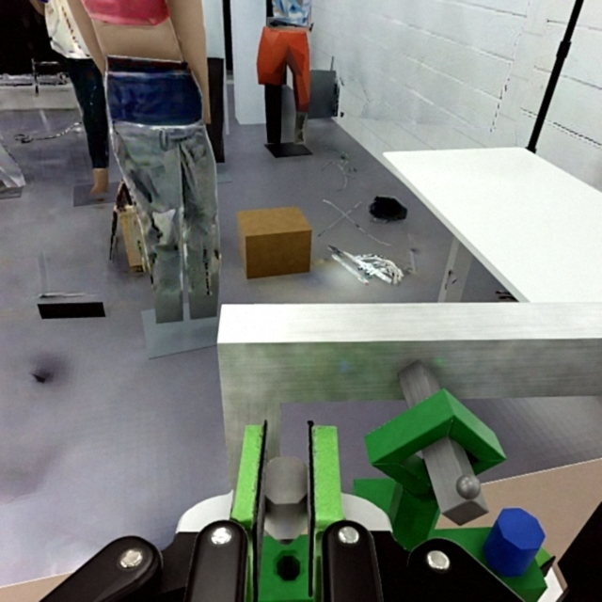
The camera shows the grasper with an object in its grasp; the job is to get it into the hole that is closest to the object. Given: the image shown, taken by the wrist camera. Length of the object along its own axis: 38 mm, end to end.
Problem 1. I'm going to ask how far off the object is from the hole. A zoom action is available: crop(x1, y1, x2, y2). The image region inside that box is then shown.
crop(210, 432, 380, 602)
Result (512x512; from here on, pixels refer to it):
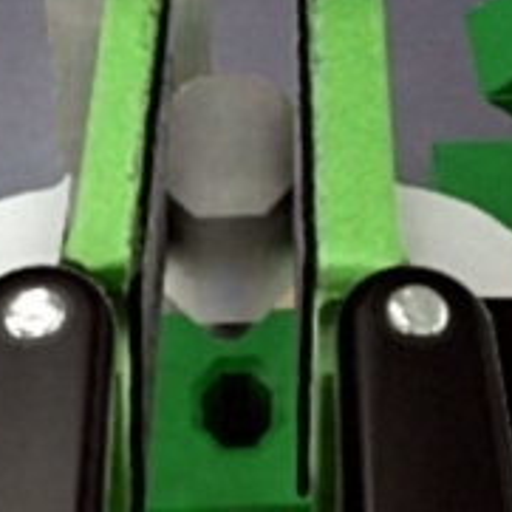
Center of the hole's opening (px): (238, 403)
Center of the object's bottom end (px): (226, 327)
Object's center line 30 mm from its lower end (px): (227, 185)
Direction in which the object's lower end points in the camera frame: [-0.02, 0.79, 0.61]
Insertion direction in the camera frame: [-0.03, 0.81, 0.59]
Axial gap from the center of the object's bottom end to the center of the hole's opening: 21.5 mm
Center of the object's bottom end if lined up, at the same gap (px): (242, 314)
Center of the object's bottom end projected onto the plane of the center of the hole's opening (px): (223, 416)
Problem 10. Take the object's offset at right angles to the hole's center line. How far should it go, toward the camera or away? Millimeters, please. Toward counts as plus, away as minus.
-1.6 mm
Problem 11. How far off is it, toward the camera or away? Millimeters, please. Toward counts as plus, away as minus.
+1.6 mm
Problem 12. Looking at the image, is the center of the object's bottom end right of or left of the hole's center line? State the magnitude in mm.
Left, 1.8 mm
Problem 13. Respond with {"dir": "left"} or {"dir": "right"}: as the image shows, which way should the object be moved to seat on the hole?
{"dir": "right"}
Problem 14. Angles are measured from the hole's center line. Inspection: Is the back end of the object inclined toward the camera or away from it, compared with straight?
The back end is inclined 2° toward the camera.
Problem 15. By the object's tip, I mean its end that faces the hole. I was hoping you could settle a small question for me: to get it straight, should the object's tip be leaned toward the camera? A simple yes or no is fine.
Yes
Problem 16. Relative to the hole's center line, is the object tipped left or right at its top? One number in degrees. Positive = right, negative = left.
-1
